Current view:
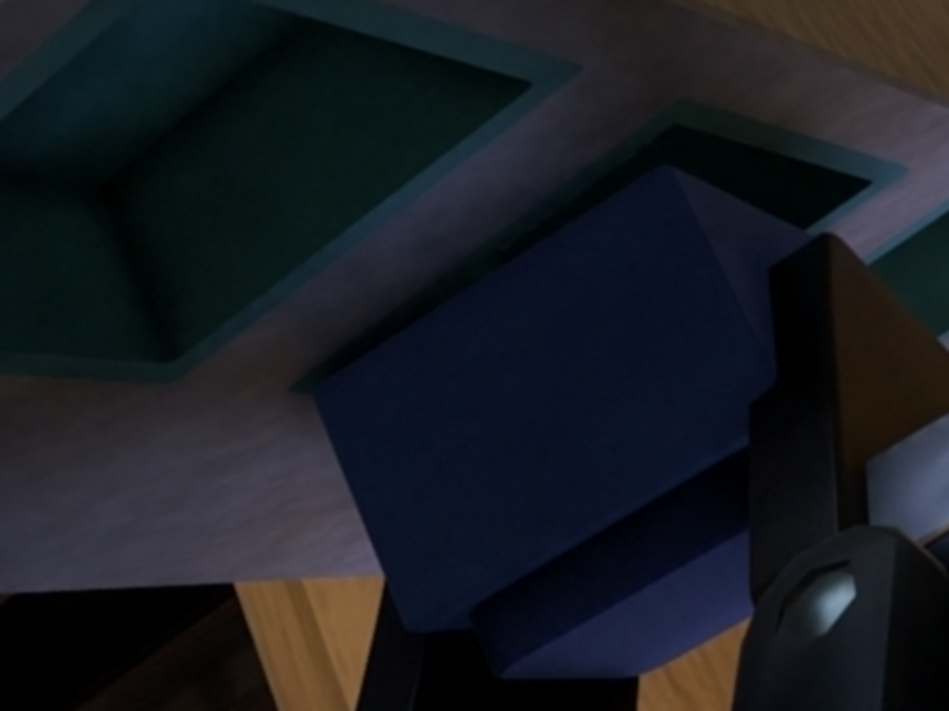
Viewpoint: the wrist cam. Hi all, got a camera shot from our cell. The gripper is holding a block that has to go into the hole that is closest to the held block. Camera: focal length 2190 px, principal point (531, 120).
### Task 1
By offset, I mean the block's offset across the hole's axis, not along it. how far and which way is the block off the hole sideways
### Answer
3.5 mm left

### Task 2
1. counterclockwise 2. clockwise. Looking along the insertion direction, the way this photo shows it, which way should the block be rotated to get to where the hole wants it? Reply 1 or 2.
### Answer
1

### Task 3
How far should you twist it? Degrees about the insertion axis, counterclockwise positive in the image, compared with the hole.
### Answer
+7

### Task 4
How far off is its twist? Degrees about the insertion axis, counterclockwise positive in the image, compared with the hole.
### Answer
-7

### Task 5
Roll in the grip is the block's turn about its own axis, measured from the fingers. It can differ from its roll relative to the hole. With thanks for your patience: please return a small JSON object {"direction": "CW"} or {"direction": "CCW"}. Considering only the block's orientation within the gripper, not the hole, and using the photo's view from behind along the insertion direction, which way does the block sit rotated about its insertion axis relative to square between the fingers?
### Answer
{"direction": "CW"}

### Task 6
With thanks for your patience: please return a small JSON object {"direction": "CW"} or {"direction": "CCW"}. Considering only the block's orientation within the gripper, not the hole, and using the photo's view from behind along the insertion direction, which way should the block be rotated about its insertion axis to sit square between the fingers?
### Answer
{"direction": "CCW"}

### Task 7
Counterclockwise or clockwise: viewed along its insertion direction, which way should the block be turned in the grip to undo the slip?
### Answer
It should be turned counterclockwise in the grip.
